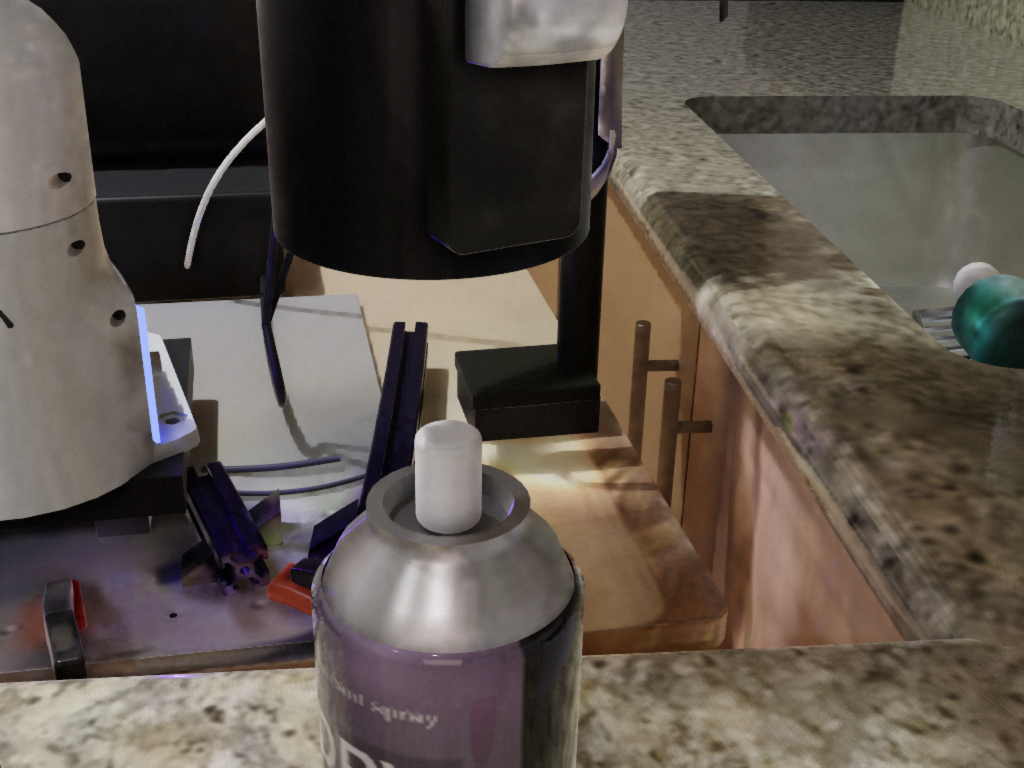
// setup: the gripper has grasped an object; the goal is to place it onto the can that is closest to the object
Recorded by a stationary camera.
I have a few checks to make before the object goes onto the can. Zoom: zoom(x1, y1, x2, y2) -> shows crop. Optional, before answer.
zoom(220, 110, 640, 530)
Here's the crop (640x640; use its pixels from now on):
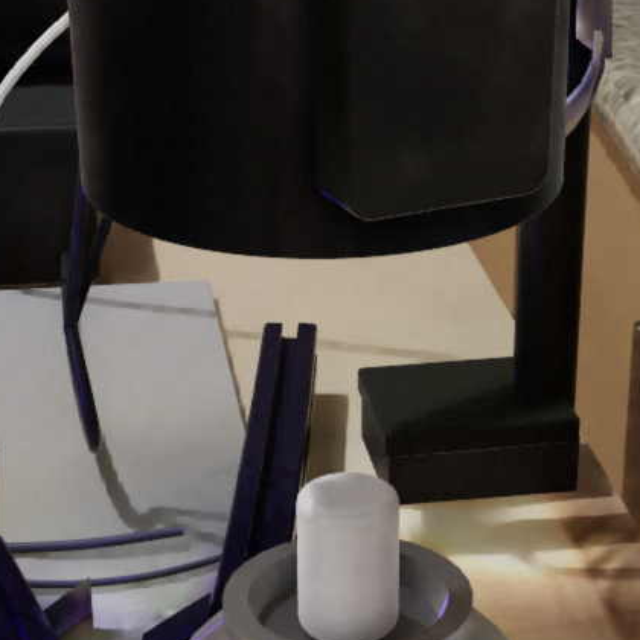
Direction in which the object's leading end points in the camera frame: [-0.02, 0.90, 0.44]
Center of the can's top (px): [347, 491]
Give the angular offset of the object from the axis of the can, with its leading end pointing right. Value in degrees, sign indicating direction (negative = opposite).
0
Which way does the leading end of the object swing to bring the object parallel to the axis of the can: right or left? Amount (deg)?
0 degrees
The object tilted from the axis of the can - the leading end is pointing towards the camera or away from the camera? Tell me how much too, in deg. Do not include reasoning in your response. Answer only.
0 degrees
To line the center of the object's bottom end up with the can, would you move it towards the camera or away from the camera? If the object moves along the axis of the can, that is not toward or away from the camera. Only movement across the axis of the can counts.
Towards
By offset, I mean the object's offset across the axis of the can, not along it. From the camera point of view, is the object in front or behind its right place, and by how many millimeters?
Behind, 1 mm
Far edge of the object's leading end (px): [325, 105]
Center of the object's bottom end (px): [324, 174]
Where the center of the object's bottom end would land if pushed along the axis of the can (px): [327, 488]
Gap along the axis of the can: 38 mm
